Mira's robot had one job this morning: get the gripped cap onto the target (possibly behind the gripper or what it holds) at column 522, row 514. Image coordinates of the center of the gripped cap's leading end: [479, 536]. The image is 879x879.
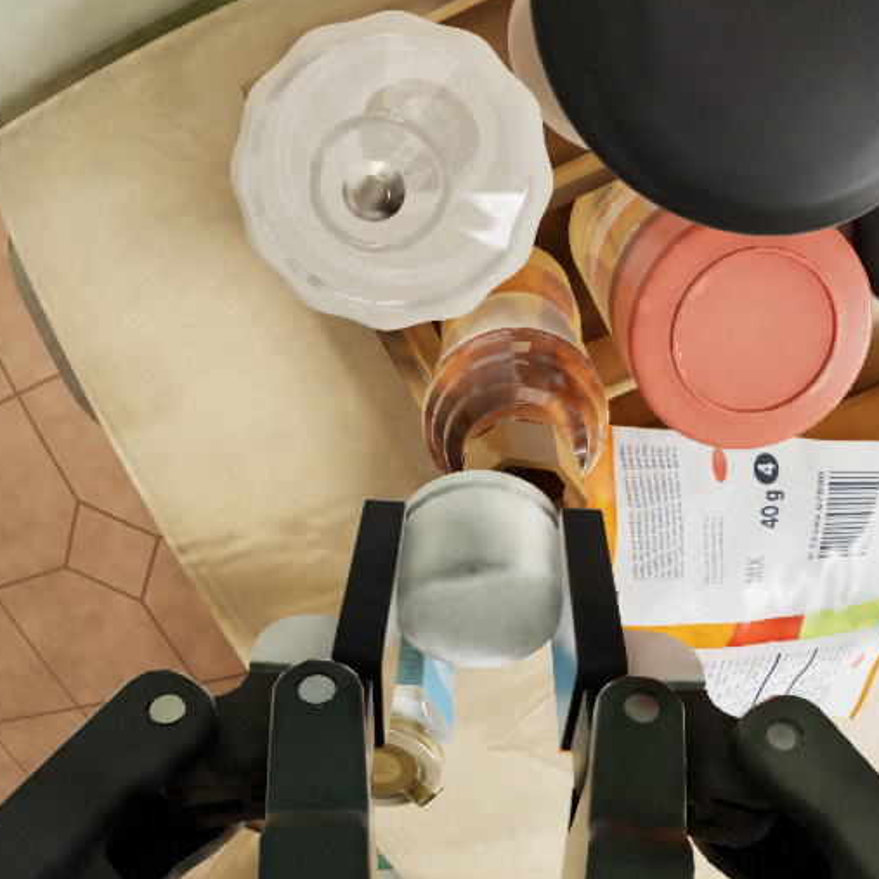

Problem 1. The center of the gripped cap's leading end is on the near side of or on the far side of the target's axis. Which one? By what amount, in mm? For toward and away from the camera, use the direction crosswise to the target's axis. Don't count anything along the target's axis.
Far side, 0.4 mm
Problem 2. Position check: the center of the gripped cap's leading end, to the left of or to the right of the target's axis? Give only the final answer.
Left
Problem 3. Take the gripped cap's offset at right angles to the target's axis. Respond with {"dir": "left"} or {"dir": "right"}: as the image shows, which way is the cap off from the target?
{"dir": "left"}
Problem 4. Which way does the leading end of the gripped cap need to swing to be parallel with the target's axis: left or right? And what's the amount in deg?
0°
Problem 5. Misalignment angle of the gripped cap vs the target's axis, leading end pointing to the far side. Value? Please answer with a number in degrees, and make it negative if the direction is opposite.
-7
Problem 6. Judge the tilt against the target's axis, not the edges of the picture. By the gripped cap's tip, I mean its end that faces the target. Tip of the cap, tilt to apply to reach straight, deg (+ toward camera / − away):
-7°
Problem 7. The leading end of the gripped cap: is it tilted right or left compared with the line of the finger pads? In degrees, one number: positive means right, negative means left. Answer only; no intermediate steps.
0
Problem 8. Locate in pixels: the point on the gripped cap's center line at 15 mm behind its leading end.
[478, 595]
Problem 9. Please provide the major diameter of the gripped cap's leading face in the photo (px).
165 px
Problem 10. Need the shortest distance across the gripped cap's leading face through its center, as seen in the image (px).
125 px
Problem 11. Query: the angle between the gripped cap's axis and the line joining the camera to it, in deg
41°
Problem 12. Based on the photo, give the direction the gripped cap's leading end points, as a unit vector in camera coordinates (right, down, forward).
[0.01, -0.56, 0.83]
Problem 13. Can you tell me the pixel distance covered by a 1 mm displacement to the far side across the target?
4.6
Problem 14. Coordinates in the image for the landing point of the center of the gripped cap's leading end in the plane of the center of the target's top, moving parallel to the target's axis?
[479, 518]
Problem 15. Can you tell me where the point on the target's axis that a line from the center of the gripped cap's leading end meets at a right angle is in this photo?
[523, 532]
